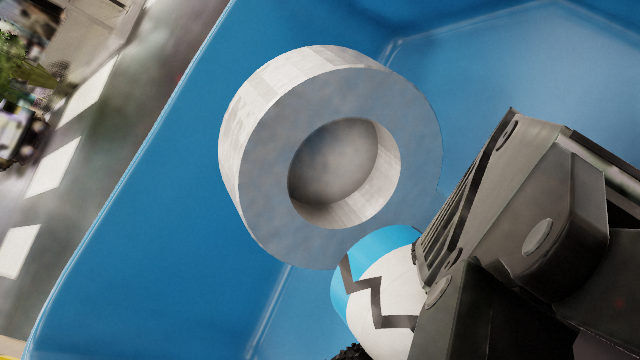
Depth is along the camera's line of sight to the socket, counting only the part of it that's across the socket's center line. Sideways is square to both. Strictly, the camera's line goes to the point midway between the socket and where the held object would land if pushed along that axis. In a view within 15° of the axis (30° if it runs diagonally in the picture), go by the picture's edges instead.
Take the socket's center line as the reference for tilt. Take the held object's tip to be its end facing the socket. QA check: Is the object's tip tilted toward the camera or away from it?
The tip is tilted 9° toward the camera.

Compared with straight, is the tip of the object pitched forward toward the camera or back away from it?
The tip is pitched forward toward the camera.

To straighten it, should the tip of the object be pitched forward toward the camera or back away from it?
The tip should be pitched back away from the camera.

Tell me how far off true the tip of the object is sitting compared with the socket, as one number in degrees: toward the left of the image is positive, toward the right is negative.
2°

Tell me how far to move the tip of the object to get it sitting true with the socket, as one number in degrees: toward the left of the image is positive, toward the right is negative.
-2°

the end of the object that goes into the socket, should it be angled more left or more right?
right

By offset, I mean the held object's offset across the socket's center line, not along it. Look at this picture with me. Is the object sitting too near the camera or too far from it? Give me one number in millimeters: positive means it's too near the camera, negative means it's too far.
-8 mm

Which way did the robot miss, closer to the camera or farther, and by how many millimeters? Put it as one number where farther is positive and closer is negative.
+8 mm

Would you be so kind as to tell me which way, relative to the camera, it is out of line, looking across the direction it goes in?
Away from the camera

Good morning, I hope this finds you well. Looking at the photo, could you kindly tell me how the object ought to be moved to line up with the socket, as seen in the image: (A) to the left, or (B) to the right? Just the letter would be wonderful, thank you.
B

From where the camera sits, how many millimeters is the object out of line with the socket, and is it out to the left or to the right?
9 mm, to the left
